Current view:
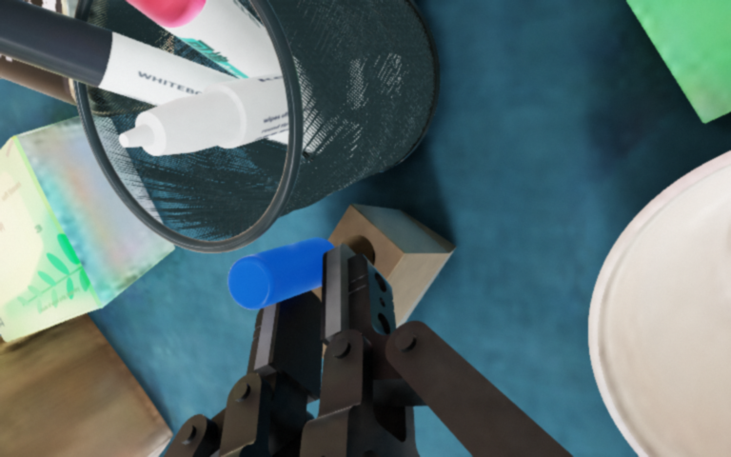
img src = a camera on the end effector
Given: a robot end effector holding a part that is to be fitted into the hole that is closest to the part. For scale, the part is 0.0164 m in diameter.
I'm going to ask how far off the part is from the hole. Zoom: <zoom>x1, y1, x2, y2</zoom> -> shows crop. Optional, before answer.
<zoom>160, 120, 450, 410</zoom>
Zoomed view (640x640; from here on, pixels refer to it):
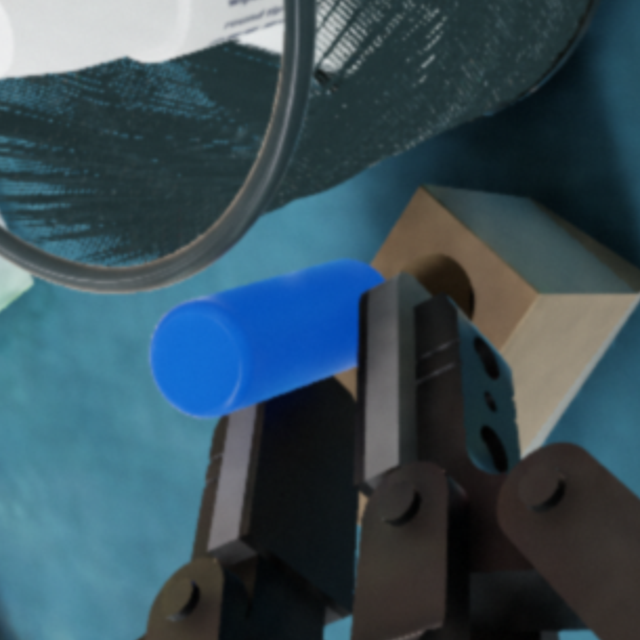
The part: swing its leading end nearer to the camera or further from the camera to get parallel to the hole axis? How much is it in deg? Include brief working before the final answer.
Leading end at [348, 312]
30 mm back along its center line: [247, 344]
If it were straight, that would be at [204, 315]
The difference has a component of 36.9 px nearer to the camera
At about 5.59 px/mm, that's 36.9 / 5.59 = 6.6 mm
Its back end leans asin(6.6 / 30) = 13° that way, so its leading end points further from the camera
Answer: 13 degrees nearer
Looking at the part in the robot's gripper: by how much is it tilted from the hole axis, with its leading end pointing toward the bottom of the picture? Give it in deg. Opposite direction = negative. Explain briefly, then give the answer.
Leading end at [348, 312]
30 mm back along its center line: [247, 344]
If it were straight, that would be at [204, 315]
The difference has a component of 29.9 px toward the bottom of the picture
At about 7.71 px/mm, that's 29.9 / 7.71 = 3.9 mm
Its back end leans asin(3.9 / 30) = 7° that way, so its leading end points toward the top of the picture
Answer: -7
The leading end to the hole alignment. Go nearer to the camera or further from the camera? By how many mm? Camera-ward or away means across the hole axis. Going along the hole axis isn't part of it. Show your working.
Leading end at [348, 312], hole at [432, 302]
Gap along the axis ≈ 26.5 mm
Pushed straight in, it lands at [445, 309]
Its miss has a component of 13.0 px nearer to the camera
Scale that way ≈ 4.81 px/mm
Offset = 13.0 / 4.81 = 2.7 mm
Answer: 2.7 mm further
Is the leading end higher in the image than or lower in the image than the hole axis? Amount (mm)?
1.3 mm lower
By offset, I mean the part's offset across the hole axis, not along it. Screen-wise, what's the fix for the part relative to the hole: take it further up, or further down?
Take it further up on the screen.
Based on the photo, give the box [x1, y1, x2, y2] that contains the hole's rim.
[391, 252, 474, 353]
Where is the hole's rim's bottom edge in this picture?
[433, 353]
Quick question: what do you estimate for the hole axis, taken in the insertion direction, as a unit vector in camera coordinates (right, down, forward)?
[0.55, 0.04, 0.83]
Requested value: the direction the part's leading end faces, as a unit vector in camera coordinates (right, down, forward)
[0.35, -0.08, 0.93]
